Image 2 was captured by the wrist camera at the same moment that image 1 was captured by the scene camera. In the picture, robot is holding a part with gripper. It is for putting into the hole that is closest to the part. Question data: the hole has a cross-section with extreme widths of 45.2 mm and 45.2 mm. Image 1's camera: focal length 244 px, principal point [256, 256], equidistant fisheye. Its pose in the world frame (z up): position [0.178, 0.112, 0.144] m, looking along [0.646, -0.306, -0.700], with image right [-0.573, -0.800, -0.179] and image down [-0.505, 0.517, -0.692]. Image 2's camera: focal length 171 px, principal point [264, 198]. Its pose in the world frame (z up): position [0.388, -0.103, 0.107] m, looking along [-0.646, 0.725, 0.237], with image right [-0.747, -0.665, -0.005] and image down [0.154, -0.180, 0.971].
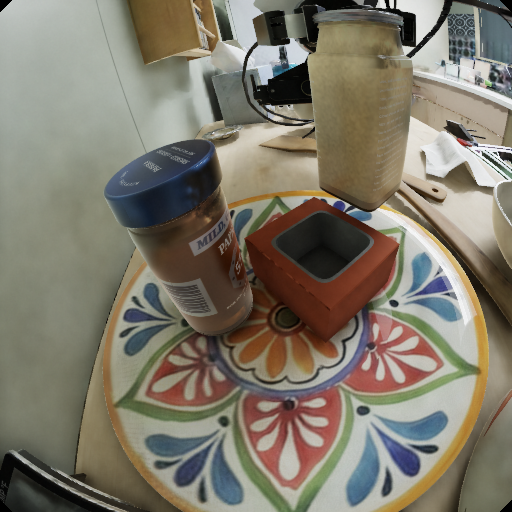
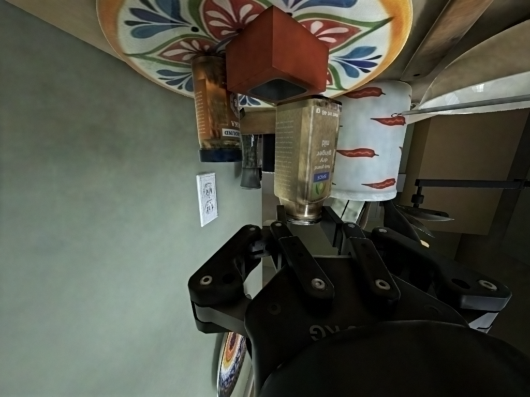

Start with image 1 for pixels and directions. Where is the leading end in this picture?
[360, 186]

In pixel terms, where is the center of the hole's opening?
[322, 241]

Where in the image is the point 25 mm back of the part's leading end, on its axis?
[362, 152]

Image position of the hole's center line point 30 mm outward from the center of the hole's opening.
[322, 198]

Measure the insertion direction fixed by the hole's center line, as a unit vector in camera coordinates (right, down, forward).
[0.18, 0.69, 0.70]

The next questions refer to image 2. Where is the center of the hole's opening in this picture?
[277, 91]

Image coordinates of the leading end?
[308, 102]

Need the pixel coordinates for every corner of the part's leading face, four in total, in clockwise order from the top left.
[273, 102], [316, 92], [345, 102], [303, 109]

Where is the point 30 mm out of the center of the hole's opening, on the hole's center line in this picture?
[276, 123]

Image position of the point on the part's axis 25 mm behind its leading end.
[306, 134]

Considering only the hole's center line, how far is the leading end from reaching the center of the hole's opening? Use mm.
19.0 mm

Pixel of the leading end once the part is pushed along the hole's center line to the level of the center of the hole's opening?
[310, 77]

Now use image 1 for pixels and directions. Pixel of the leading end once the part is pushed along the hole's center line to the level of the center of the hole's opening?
[358, 210]

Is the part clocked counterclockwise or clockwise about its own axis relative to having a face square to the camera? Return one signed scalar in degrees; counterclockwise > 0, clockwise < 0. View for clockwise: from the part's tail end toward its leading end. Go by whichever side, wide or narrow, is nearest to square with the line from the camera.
-31

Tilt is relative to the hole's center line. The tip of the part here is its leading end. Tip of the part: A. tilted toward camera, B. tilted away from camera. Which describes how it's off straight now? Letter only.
B

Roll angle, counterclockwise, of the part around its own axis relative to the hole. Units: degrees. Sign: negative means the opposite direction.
+1

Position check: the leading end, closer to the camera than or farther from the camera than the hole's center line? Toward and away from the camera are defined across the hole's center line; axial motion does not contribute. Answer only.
farther

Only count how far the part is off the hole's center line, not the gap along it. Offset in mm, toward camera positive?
-34.4 mm

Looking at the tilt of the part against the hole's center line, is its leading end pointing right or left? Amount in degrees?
0°

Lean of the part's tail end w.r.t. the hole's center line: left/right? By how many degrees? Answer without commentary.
0°
